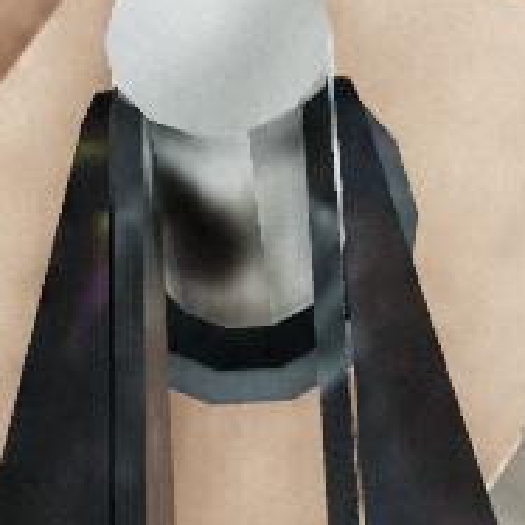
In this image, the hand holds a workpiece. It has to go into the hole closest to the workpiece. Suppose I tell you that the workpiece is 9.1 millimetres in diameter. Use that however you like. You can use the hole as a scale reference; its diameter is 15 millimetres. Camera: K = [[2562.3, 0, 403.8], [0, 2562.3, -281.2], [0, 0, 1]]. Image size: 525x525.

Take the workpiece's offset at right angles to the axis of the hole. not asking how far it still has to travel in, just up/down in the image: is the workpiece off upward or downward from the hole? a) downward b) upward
a
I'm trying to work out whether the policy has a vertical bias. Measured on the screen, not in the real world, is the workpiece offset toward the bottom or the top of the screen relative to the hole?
Bottom
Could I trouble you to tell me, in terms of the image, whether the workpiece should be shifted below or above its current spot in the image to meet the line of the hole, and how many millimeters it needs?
Above, 2.2 mm
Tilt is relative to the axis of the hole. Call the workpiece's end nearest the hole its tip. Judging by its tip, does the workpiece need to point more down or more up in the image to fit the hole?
up
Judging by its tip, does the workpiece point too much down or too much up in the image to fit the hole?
down
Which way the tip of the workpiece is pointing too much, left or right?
It points too much to the right.
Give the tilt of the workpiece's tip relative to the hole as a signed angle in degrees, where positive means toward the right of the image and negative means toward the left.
+4°
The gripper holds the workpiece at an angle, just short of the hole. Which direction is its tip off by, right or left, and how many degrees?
Right, 4 degrees
